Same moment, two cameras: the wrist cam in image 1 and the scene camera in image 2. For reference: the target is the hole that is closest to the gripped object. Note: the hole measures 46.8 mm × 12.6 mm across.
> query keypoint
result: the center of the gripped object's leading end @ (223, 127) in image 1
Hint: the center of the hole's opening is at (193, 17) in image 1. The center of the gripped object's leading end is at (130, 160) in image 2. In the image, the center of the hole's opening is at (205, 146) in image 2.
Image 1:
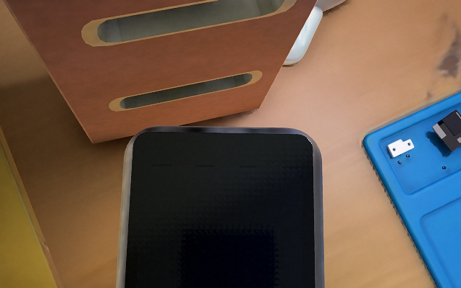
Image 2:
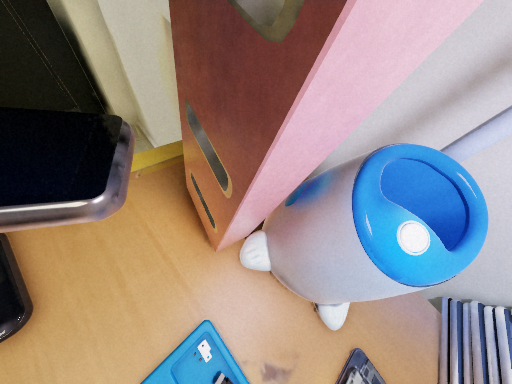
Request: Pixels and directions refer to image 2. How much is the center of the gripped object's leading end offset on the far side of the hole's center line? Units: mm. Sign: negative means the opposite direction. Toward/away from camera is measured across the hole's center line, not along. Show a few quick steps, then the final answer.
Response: Image 2: leading end at (130, 160), hole at (205, 146)
Image 1: leading end at (223, 127), hole at (193, 17)
Let g be the gap along the axis, d the offset away from image 2's camera, and s the offset downward in image 2
s ≈ 0.5 mm
In image 2 it looks 27.5 mm out along the axis: 0.96 g + 0.29 d = 27.5
In image 1 it looks 0.3 mm across the axis (right is positive): -0.77 d + 0.63 s = 0.3
Solving: g = 28.6 mm, d = 0.0 mm
=> 0.0
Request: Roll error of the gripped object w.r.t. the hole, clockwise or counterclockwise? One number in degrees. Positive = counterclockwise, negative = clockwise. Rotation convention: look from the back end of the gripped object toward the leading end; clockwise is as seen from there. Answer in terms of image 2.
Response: 6
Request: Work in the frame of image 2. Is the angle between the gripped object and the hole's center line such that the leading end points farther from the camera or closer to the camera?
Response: closer
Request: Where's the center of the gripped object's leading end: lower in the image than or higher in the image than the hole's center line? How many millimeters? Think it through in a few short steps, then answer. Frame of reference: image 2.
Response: Leading end at (130, 160), hole at (205, 146)
Gap along the axis ≈ 28.6 mm
Pushed straight in, it lands at (205, 147)
Its miss has a component of 1.3 px down in the image
Scale that way ≈ 2.31 px/mm
Offset = 1.3 / 2.31 = 0.6 mm
=> 0.6 mm lower
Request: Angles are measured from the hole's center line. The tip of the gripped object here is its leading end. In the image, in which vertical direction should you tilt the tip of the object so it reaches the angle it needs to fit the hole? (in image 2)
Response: Up
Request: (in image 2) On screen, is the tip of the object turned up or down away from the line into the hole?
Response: down
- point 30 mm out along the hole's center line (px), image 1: (223, 133)
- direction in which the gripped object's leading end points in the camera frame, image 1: [0.02, -0.98, 0.21]
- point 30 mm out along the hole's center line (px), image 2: (125, 159)
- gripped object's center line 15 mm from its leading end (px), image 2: (75, 161)
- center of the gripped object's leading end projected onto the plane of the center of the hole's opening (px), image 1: (195, 17)
